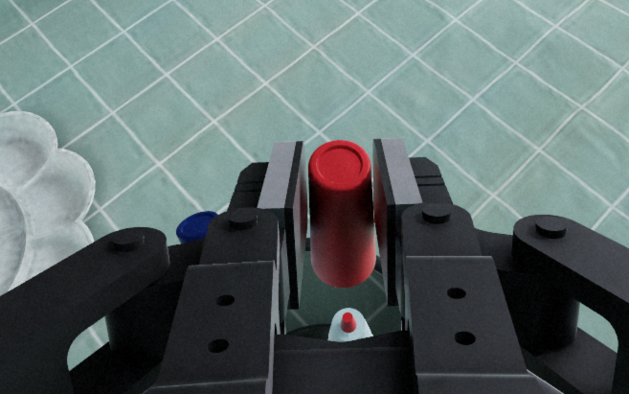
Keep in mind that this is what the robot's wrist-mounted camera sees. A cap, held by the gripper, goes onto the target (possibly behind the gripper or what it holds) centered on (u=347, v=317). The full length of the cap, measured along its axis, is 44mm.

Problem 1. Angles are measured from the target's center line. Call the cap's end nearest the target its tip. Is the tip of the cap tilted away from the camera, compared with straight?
No
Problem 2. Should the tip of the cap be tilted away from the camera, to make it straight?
Yes
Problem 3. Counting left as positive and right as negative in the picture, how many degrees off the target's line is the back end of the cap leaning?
-2°
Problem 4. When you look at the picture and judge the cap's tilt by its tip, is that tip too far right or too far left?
The tip is too far left.
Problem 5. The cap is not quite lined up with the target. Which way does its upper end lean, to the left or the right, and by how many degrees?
To the right, 2°
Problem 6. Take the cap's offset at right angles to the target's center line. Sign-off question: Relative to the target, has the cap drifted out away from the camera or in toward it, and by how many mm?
Out away from the camera, 8.3 mm
